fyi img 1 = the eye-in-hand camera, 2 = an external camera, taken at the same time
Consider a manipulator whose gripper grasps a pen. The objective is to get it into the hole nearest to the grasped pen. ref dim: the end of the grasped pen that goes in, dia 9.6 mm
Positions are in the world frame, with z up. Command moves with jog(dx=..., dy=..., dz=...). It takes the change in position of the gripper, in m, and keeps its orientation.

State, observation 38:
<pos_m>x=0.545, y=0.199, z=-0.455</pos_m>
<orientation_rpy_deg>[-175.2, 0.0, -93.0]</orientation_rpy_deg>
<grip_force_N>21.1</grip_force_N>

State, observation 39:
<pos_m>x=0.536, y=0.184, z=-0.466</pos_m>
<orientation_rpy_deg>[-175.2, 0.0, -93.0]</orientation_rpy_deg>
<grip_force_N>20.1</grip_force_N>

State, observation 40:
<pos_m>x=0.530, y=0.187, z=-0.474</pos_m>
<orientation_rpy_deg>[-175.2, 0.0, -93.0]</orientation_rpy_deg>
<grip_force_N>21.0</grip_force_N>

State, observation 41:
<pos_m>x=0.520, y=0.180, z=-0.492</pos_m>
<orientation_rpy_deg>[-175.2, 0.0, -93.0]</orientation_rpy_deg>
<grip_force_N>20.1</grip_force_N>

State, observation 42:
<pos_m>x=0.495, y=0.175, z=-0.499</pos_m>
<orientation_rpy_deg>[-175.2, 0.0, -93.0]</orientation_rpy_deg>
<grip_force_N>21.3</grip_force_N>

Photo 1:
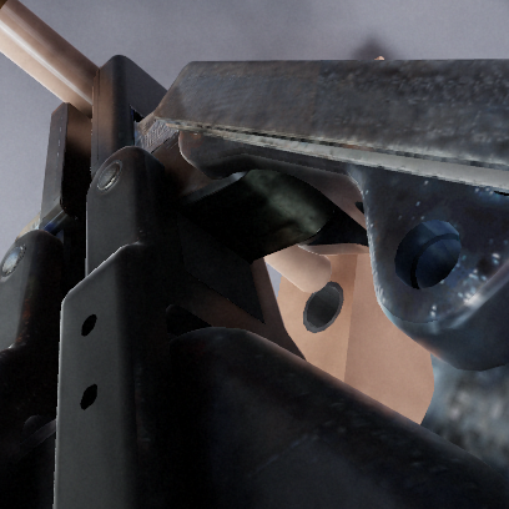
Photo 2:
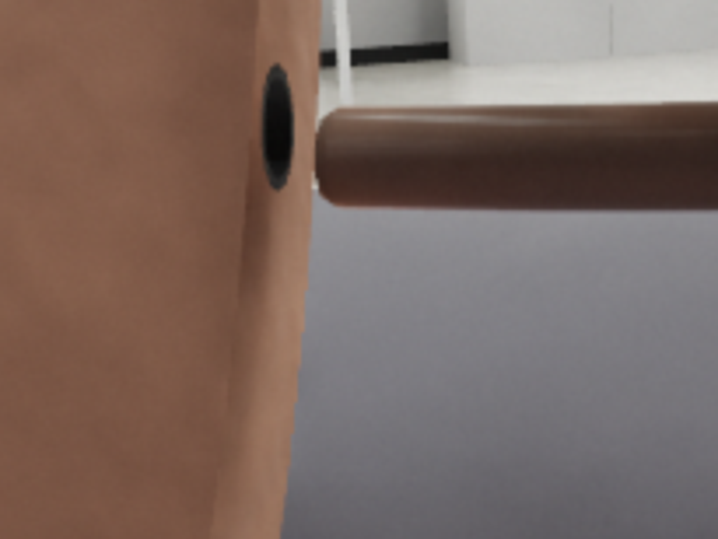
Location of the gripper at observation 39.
x=0.536, y=0.184, z=-0.466
